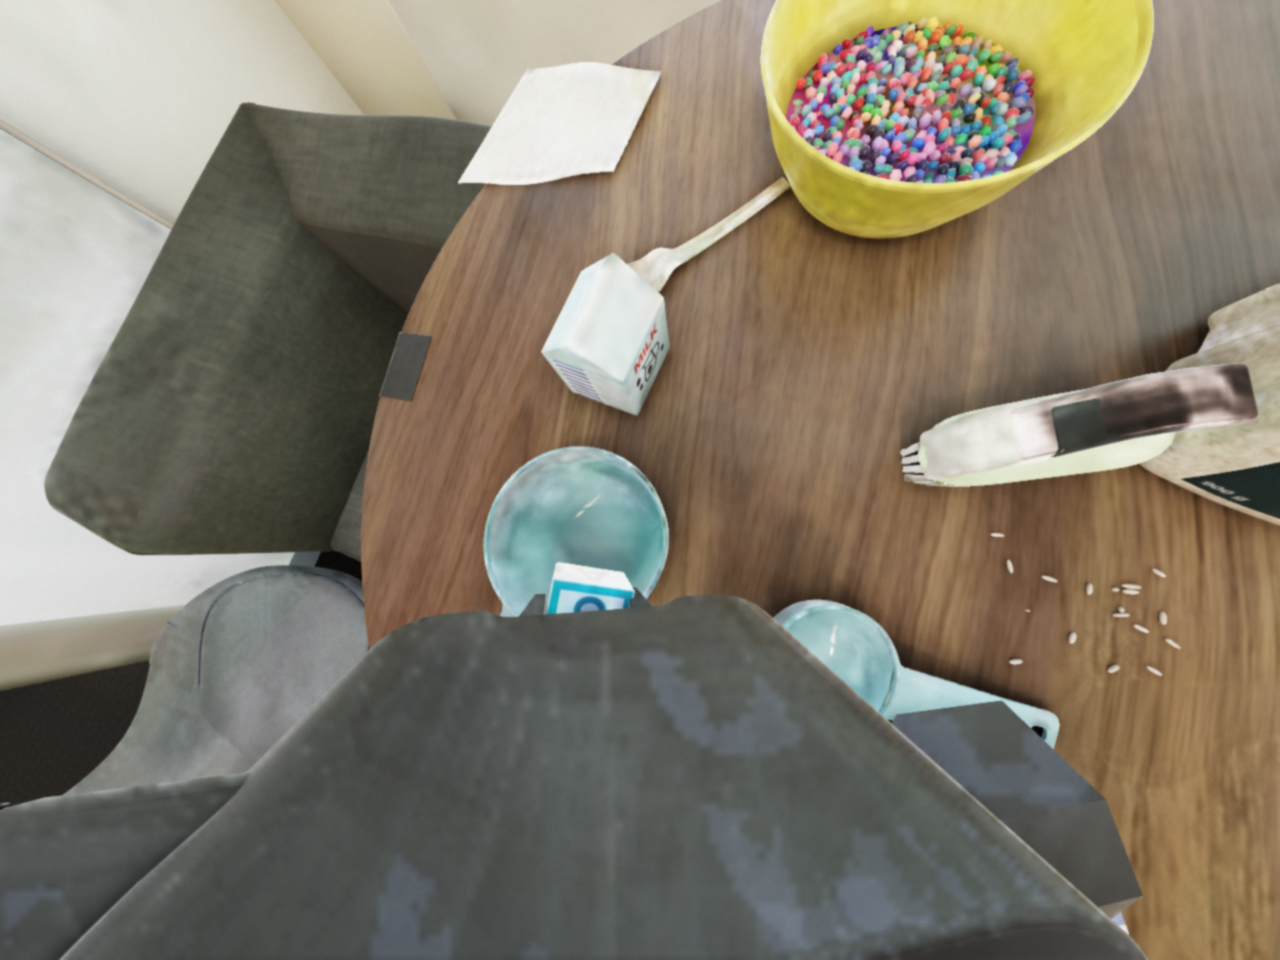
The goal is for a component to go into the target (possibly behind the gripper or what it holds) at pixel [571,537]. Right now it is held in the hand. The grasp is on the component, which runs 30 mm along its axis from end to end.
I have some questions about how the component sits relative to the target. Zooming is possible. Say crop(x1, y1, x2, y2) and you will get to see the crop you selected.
crop(310, 320, 870, 880)
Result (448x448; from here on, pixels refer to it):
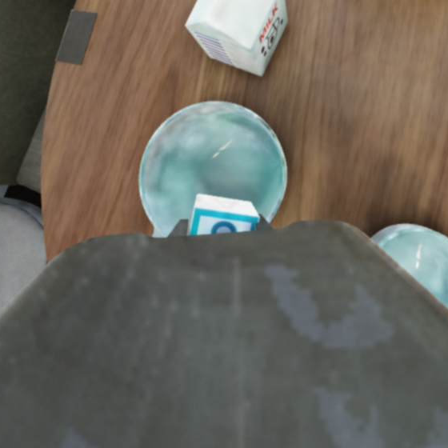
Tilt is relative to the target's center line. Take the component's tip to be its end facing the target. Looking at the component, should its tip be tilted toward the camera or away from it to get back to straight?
toward
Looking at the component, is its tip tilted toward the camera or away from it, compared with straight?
away
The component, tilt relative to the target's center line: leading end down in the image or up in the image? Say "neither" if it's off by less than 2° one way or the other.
Up
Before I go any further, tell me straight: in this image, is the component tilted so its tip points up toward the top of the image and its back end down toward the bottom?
Yes
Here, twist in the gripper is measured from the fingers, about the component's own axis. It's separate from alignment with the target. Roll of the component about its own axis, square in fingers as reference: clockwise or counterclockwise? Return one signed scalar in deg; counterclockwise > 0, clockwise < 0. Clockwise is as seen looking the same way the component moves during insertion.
-11.8
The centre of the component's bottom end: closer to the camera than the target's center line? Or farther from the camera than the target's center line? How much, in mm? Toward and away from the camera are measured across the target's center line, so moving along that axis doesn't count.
Closer, 6.4 mm
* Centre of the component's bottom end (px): (219, 225)
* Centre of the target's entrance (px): (209, 174)
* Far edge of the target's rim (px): (141, 185)
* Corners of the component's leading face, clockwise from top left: (197, 193), (251, 201), (241, 256), (186, 250)
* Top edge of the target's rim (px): (201, 103)
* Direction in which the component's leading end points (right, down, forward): [-0.17, 0.01, 0.99]
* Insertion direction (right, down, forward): [0.15, 0.17, 0.97]
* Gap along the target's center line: 12.3 mm
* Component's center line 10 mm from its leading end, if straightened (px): (213, 227)
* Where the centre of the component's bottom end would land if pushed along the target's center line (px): (226, 222)
